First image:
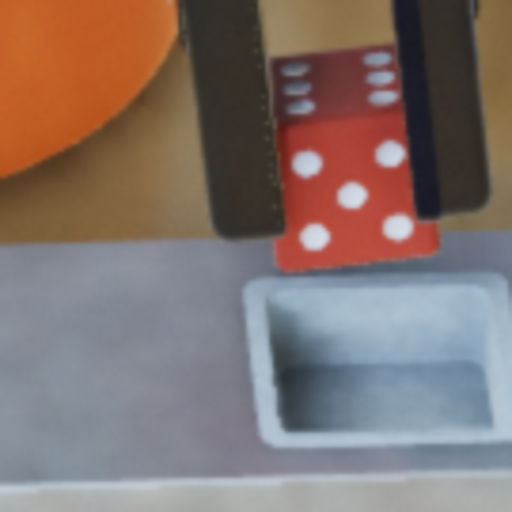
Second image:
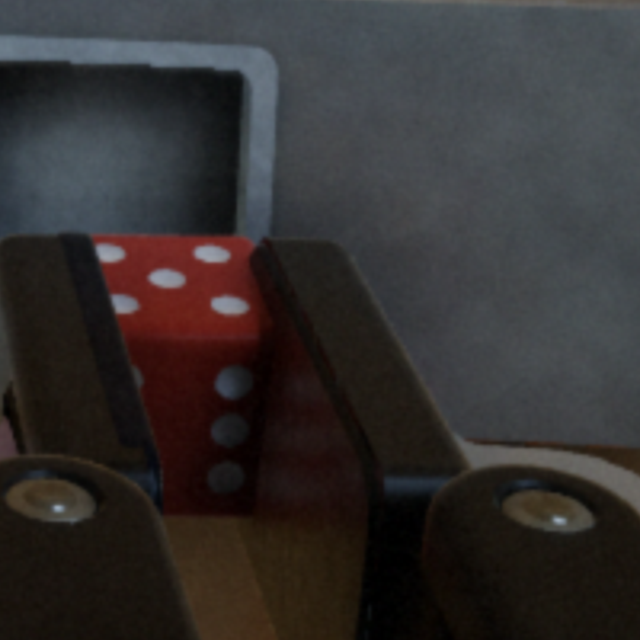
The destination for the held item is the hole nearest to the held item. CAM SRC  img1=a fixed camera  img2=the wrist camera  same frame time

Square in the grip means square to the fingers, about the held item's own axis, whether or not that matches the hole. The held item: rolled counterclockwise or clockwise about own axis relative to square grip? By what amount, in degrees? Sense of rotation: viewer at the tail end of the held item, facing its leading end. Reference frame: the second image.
Counterclockwise, 2°

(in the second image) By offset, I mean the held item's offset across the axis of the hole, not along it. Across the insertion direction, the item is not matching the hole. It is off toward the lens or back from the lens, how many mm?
Back from the lens, 7.0 mm.

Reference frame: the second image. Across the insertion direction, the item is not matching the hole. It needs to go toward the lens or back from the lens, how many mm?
Toward the lens, 7.0 mm.

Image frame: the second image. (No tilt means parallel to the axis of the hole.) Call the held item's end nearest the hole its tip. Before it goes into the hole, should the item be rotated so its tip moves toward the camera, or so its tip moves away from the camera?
It should be rotated so its tip moves away from the camera.

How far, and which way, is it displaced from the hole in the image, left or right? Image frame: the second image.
2.0 mm right

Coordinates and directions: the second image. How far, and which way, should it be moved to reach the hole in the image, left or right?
2.0 mm left

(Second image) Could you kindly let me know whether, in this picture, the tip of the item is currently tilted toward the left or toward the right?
The tip is tilted toward the left.

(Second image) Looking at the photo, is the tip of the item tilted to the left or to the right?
To the left.
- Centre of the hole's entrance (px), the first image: [385, 358]
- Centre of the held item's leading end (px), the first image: [354, 229]
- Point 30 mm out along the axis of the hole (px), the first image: [397, 100]
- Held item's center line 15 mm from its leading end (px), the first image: [339, 86]
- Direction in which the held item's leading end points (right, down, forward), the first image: [0.12, 0.84, 0.52]
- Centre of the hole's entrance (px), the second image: [111, 195]
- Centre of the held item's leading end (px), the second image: [145, 320]
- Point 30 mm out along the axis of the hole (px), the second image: [117, 322]
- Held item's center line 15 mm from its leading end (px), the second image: [174, 427]
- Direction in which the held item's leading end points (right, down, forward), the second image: [-0.03, -0.34, 0.94]
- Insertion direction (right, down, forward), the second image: [0.08, -0.18, 0.98]
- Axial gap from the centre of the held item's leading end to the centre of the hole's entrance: 10.1 mm
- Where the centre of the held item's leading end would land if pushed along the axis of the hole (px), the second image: [142, 277]
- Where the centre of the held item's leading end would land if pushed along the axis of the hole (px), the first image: [350, 314]
